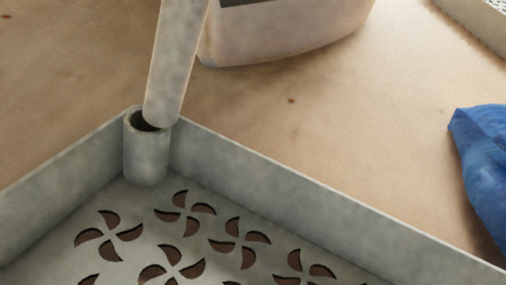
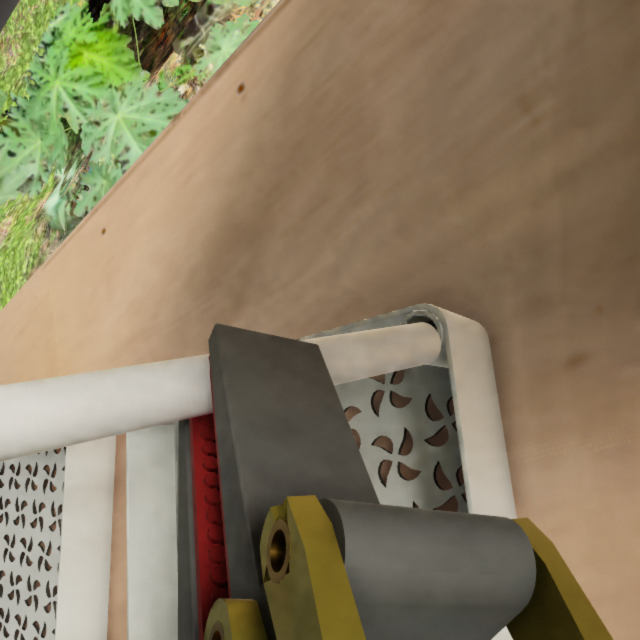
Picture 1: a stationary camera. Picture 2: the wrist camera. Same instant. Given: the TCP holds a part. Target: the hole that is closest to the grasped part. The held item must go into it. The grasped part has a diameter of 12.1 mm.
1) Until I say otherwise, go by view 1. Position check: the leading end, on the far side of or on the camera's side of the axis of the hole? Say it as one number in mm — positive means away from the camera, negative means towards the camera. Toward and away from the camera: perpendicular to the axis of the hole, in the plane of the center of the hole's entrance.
0.7
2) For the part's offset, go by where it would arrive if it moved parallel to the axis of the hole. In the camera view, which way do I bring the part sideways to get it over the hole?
To the left
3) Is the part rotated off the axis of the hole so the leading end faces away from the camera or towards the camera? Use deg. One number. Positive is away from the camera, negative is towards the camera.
12
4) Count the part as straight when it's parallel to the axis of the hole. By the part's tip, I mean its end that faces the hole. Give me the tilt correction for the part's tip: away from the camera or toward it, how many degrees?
Toward the camera, 12°
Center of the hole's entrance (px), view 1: x=147, y=120
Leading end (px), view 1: x=160, y=114
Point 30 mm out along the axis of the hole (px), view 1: x=151, y=40
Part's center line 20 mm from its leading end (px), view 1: x=169, y=72
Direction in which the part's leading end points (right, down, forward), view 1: [-0.31, 0.60, 0.74]
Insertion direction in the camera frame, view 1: [-0.20, 0.76, 0.62]
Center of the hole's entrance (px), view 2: x=418, y=336
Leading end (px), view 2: x=424, y=343
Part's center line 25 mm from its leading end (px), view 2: x=366, y=353
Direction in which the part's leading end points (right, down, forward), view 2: [0.72, -0.09, 0.69]
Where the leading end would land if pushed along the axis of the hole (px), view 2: x=428, y=343
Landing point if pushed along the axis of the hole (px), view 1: x=159, y=119
